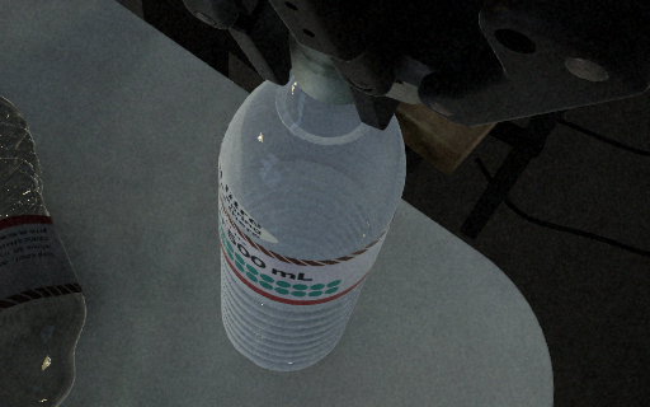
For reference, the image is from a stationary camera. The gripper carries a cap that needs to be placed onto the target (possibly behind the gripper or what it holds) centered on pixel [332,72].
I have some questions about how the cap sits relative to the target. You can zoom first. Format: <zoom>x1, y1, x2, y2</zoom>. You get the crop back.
<zoom>270, 0, 440, 170</zoom>
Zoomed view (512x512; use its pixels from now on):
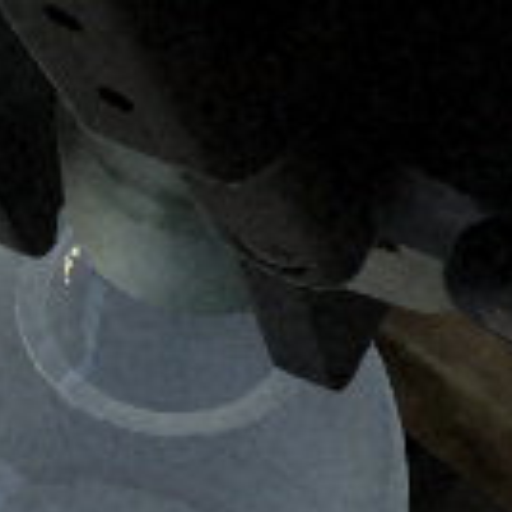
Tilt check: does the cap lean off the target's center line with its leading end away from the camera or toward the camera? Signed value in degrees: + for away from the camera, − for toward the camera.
6
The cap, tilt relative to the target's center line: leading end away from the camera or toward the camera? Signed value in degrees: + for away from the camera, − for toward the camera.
6
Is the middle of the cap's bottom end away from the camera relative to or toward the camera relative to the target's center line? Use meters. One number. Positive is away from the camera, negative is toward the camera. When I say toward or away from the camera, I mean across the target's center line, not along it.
0.0011
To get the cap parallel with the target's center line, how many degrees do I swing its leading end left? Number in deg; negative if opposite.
7
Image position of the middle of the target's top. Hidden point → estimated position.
(187, 216)
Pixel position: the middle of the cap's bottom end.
(212, 189)
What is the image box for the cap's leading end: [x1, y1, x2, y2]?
[64, 69, 361, 316]
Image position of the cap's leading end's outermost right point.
(360, 209)
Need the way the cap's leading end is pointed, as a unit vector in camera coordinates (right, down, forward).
[0.02, 0.42, 0.91]
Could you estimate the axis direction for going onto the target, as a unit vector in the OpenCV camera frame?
[-0.12, 0.49, 0.86]
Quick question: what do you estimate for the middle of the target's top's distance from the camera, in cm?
20.2 cm
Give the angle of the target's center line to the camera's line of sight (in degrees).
40°
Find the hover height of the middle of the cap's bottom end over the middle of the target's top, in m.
0.0031 m
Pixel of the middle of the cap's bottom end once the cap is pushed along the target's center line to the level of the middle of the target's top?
(208, 211)
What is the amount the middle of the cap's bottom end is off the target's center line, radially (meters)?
0.0021 m
